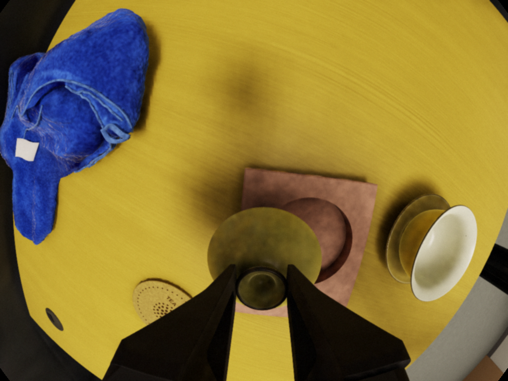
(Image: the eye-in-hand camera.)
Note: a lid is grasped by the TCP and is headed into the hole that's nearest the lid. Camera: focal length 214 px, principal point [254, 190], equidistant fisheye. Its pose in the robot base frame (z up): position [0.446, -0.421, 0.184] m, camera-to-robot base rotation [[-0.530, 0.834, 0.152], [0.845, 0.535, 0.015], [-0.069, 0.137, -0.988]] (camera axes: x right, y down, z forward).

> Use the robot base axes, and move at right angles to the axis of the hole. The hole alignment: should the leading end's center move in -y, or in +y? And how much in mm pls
30 mm +y

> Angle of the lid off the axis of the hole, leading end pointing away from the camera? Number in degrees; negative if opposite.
+0.5

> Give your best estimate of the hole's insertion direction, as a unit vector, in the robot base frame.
[0.00, 0.00, -1.00]

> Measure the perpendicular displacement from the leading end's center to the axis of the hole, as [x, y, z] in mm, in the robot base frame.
[-17.1, 30.2, 0.0]

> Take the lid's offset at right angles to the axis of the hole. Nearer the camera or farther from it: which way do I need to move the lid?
Farther from it.

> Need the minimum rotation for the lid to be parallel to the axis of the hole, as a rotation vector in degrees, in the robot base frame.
[-1, 0, 0]

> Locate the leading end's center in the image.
[264, 263]

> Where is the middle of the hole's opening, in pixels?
[307, 245]

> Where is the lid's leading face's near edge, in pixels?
[251, 208]

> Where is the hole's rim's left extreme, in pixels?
[259, 254]

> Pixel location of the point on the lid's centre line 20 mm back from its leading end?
[262, 278]

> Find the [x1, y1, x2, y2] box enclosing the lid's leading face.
[207, 206, 321, 307]

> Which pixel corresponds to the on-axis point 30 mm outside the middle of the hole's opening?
[314, 261]

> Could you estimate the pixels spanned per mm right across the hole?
1.2

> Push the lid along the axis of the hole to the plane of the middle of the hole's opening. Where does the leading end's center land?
[265, 243]
